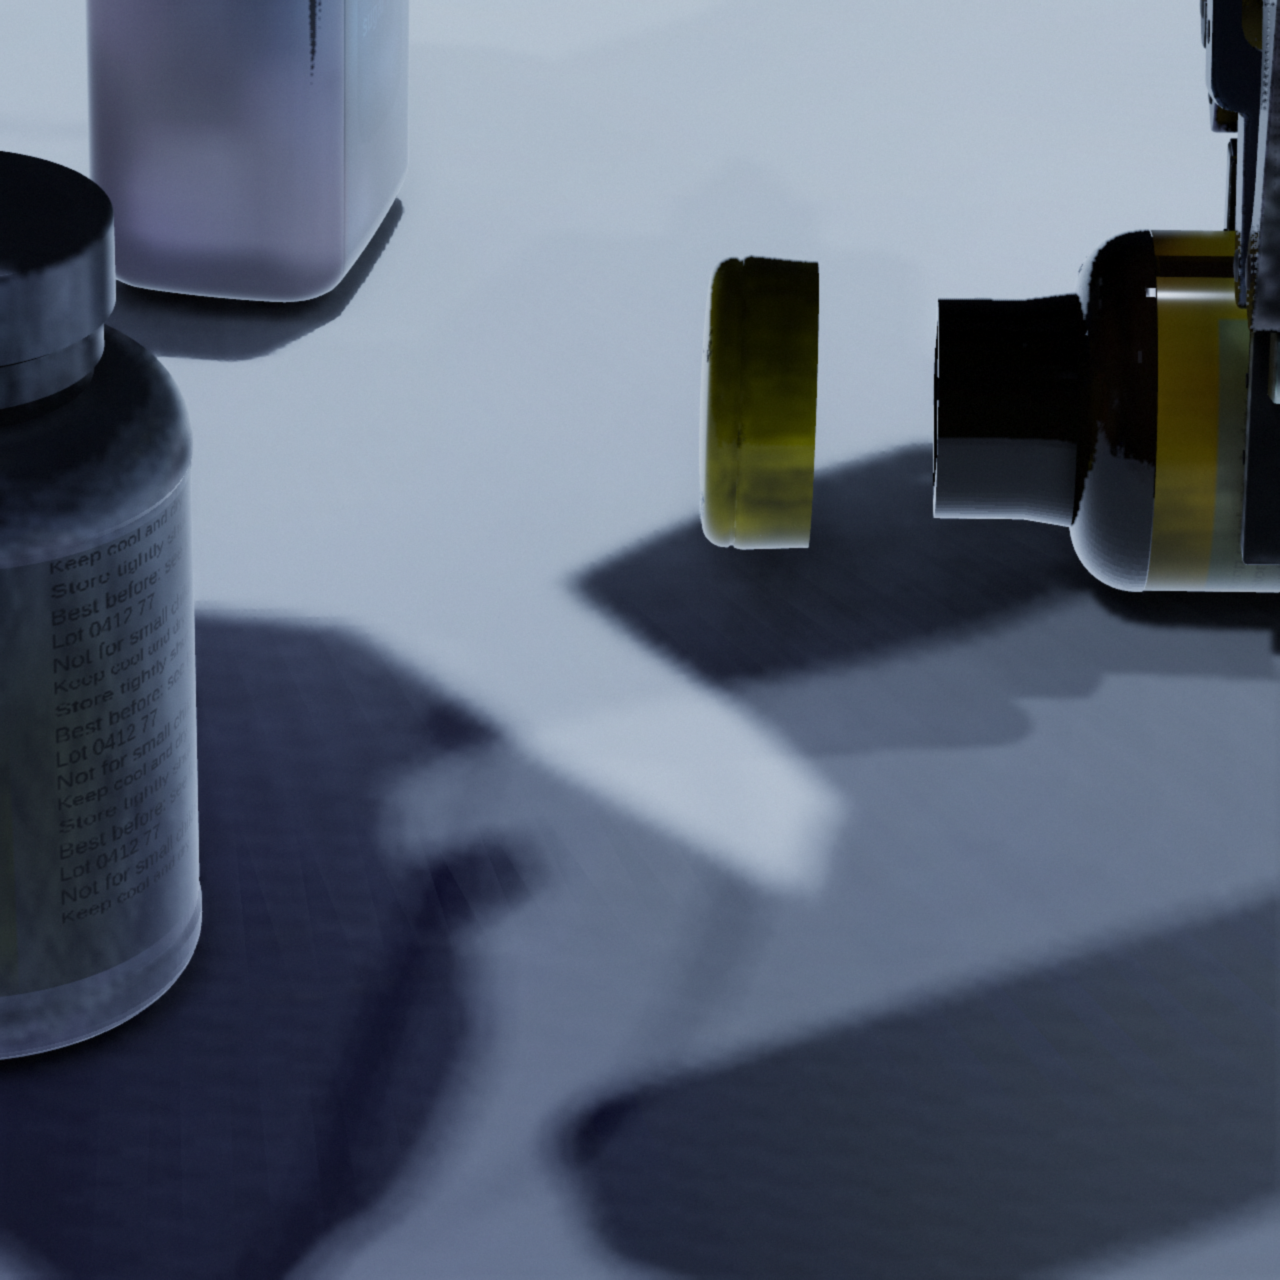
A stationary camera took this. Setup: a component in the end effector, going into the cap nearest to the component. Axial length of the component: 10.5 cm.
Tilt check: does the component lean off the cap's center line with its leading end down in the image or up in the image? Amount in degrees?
1° down

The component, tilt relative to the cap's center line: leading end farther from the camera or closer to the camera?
Farther

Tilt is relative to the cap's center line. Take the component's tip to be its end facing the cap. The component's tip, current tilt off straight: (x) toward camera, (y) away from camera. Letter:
y

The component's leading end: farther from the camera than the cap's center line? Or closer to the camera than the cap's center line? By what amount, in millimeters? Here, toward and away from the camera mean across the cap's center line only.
Can't tell exactly from this view: probably between 4 mm closer and 18 mm farther. I'd look again from closer, or from another side.

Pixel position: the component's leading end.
(935, 407)

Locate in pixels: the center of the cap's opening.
(812, 404)

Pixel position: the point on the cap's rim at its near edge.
(816, 404)

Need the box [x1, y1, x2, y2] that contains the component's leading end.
[932, 297, 938, 517]

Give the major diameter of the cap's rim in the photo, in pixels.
266

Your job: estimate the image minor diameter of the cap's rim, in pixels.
7

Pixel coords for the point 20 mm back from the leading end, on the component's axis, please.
(1080, 409)

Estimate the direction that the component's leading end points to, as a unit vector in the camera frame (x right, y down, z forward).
[-1.00, -0.02, 0.04]

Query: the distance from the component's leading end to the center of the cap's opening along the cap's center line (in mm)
17

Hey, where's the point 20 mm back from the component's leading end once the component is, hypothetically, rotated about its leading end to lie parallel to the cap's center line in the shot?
(1080, 412)

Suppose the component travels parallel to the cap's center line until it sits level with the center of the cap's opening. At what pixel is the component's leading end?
(812, 403)
